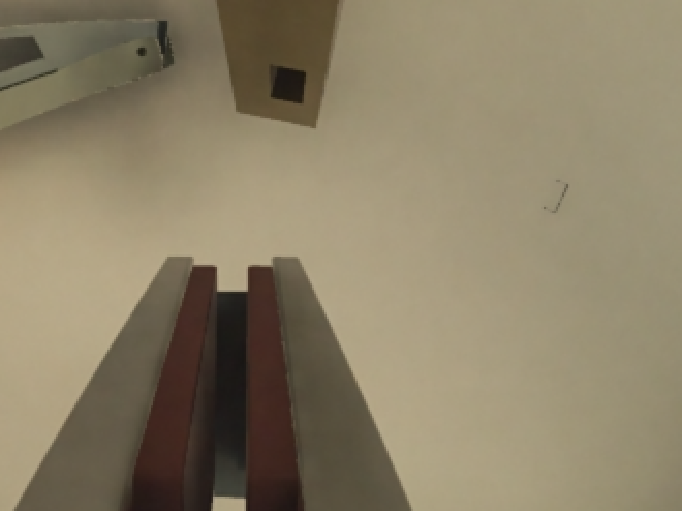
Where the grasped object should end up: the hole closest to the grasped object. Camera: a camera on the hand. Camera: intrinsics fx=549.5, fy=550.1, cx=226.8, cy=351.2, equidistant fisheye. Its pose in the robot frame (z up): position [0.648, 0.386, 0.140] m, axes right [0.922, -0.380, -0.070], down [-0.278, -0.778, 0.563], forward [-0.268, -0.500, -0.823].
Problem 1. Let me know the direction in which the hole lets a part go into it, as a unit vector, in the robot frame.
[0.50, 0.69, -0.53]

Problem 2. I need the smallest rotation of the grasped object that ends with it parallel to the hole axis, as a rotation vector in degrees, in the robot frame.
[-4, -5, -11]

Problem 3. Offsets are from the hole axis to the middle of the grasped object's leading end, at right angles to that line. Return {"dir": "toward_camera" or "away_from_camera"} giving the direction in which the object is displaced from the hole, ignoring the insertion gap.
{"dir": "toward_camera"}

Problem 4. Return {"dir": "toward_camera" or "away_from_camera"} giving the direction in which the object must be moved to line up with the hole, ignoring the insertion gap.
{"dir": "away_from_camera"}

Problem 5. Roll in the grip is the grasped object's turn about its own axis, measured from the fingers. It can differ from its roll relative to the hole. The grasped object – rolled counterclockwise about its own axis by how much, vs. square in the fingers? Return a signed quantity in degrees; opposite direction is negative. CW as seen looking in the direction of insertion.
7

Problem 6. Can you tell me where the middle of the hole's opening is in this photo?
(287, 85)

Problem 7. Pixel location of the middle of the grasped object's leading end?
(237, 292)

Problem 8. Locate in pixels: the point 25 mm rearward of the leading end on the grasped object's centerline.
(235, 479)

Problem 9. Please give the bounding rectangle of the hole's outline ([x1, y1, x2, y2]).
[269, 64, 306, 104]

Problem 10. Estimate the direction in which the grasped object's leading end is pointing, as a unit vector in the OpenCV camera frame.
[0.01, -1.00, -0.06]

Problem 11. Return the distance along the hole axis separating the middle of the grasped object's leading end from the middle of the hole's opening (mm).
32.7 mm

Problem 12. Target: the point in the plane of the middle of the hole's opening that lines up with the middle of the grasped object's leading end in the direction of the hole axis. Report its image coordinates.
(290, 71)
